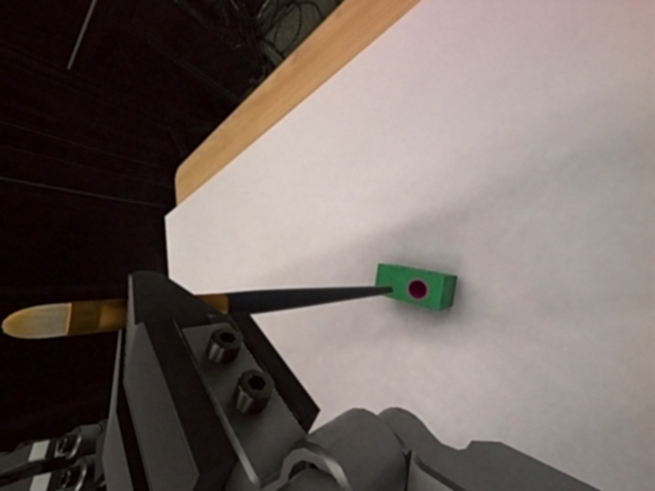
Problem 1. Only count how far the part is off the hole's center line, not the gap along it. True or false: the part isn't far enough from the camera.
False
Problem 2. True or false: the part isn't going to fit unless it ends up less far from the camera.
True
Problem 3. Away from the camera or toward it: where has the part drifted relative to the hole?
Away from it
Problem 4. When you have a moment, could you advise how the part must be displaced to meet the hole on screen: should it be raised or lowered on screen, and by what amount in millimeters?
Lowered, 1.7 mm
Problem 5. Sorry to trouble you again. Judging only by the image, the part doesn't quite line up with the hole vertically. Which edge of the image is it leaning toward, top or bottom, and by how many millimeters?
Top, 1.7 mm
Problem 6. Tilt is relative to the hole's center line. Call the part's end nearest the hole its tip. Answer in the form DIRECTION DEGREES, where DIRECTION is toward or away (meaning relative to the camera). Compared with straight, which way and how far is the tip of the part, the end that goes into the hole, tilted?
toward 3
